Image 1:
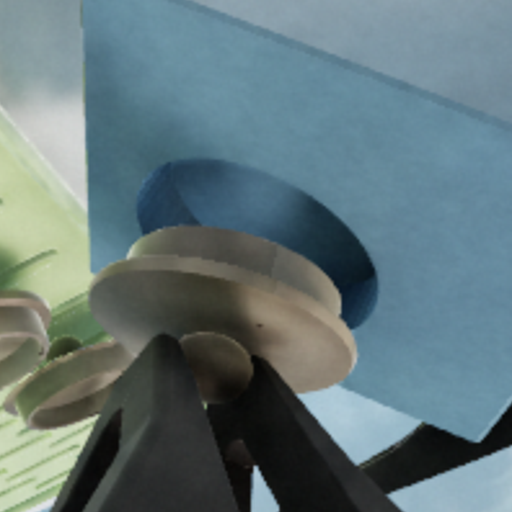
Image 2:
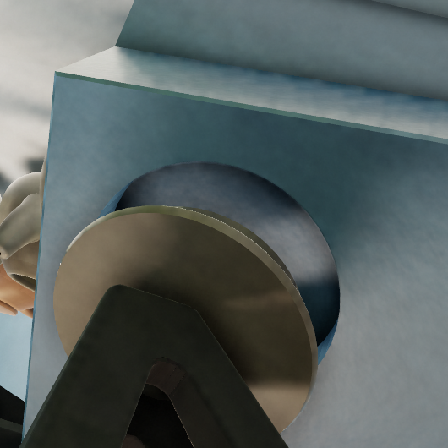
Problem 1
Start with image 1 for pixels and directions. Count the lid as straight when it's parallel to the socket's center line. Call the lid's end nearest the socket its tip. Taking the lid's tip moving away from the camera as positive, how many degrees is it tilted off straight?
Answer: -4°

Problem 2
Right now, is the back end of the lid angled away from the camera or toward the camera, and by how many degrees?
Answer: Away from the camera, 4 degrees

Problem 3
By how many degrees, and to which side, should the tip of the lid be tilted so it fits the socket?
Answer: 12° to the right

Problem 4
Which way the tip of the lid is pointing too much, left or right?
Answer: It points too much to the left.

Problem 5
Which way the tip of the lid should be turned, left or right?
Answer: It should be turned to the right.
